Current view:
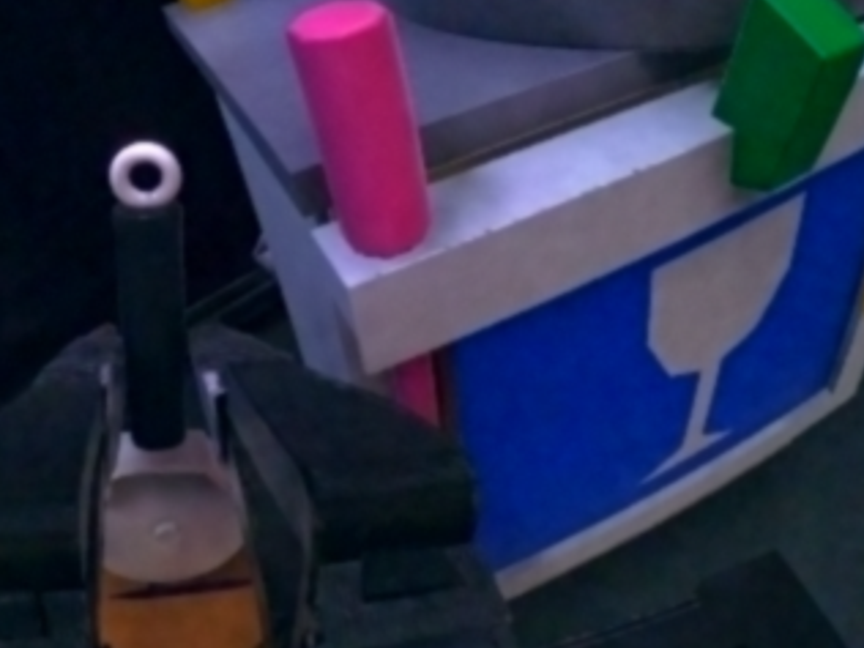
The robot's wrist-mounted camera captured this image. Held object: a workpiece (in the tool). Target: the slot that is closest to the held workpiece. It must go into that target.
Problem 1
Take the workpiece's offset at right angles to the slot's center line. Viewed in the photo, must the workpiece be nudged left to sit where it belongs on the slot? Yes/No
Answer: No
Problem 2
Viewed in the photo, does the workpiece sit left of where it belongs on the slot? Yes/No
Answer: Yes
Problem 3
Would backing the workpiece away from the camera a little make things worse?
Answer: Yes
